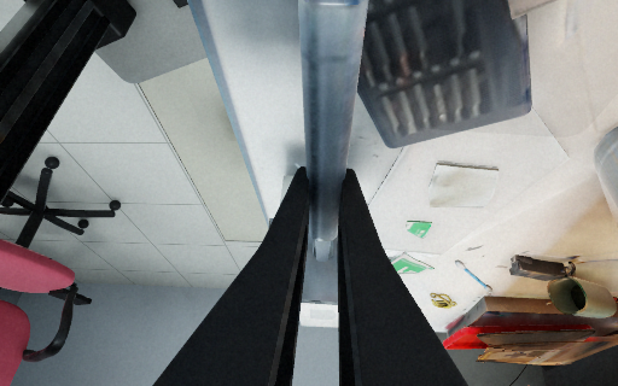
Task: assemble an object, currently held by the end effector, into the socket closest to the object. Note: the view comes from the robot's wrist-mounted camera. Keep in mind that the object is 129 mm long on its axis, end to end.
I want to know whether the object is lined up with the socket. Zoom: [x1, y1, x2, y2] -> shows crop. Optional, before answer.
[260, 200, 390, 330]
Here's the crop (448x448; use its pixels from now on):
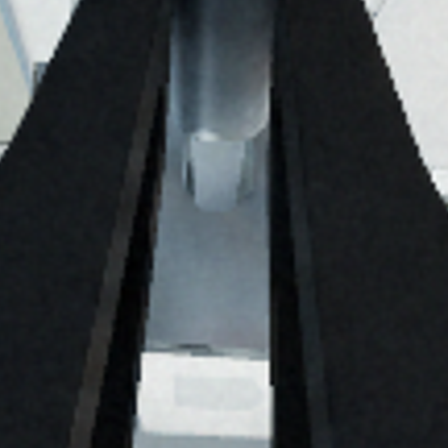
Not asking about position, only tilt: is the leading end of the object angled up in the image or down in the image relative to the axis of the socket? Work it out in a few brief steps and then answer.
Leading end at [215, 193]
50 mm back along its center line: [222, 25]
If it were straight, that would be at [209, 109]
The difference has a component of 86.4 px up in the image
At about 10.24 px/mm, that's 86.4 / 10.24 = 8.4 mm
Its back end leans asin(8.4 / 50) = 10° that way, so its leading end points down in the image
So: down
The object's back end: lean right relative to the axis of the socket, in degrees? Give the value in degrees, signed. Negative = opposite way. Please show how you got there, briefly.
Leading end at [215, 193]
50 mm back along its center line: [222, 25]
If it were straight, that would be at [209, 109]
The difference has a component of 14.4 px right
At about 10.55 px/mm, that's 14.4 / 10.55 = 1.4 mm
Its back end leans asin(1.4 / 50) = 2° that way, so its leading end points left
So: 2
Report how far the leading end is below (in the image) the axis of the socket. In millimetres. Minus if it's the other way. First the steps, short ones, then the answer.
Leading end at [215, 193], socket at [218, 164]
Gap along the axis ≈ 12.8 mm
Pushed straight in, it lands at [216, 207]
Its miss has a component of 43.2 px down in the image
Scale that way ≈ 7.14 px/mm
Offset = 43.2 / 7.14 = 6.1 mm
So: 6.1
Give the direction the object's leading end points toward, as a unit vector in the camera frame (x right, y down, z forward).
[0.02, 0.47, 0.88]
